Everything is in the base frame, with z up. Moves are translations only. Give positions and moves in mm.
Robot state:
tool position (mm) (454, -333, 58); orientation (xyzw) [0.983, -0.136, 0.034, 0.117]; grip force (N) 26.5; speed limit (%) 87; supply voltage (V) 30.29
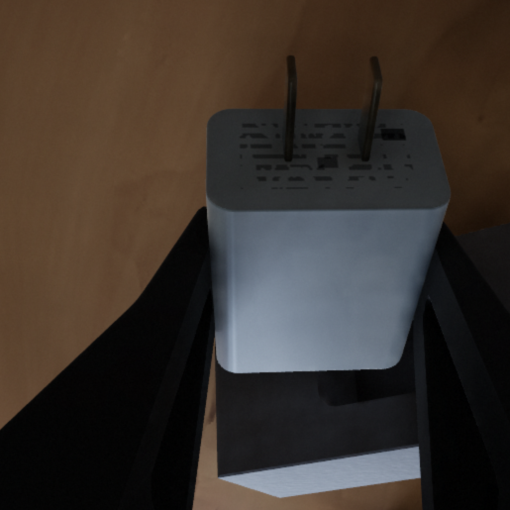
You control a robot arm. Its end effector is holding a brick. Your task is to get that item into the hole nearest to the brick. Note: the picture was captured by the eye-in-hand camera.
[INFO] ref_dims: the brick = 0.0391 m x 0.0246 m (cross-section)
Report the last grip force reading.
26.5 N
